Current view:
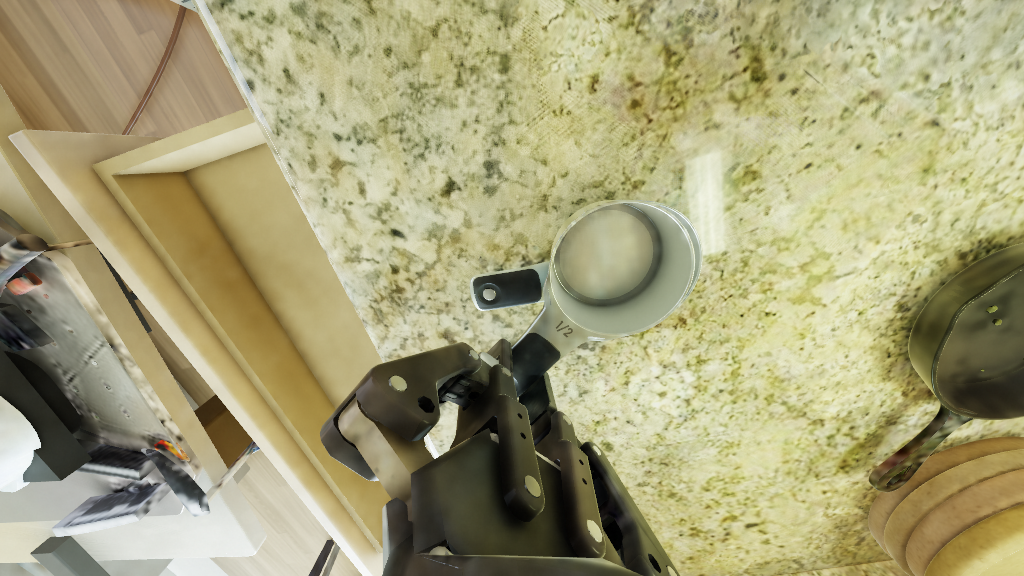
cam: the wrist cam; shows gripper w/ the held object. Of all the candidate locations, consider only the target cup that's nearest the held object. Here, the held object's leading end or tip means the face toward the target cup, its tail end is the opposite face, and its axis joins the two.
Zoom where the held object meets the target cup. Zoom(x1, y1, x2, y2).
zoom(370, 60, 720, 410)
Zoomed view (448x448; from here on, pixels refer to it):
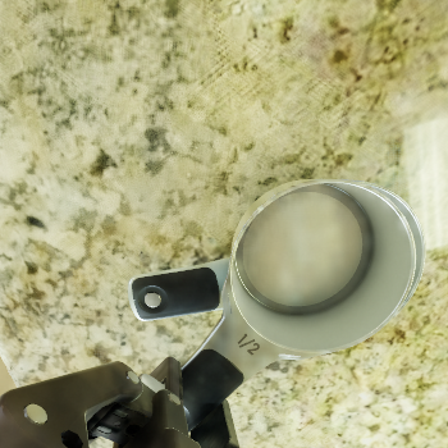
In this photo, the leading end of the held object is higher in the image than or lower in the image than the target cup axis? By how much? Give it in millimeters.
higher, 11 mm
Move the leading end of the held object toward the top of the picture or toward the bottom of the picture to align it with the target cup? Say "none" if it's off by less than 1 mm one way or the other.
down
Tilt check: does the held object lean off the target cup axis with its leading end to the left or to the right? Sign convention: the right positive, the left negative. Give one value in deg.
2
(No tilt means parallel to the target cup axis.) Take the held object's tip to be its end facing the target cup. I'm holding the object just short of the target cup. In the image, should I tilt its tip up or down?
Up
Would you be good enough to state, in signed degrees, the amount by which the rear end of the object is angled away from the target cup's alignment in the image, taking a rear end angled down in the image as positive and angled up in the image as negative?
-2°
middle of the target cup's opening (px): [337, 269]
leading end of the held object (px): [301, 251]
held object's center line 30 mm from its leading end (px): [317, 270]
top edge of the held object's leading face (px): [309, 179]
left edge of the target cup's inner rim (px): [253, 268]
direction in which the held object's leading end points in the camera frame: [0.06, -0.34, 0.94]
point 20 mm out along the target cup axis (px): [351, 283]
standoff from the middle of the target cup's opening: 8 mm
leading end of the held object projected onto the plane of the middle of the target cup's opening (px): [297, 246]
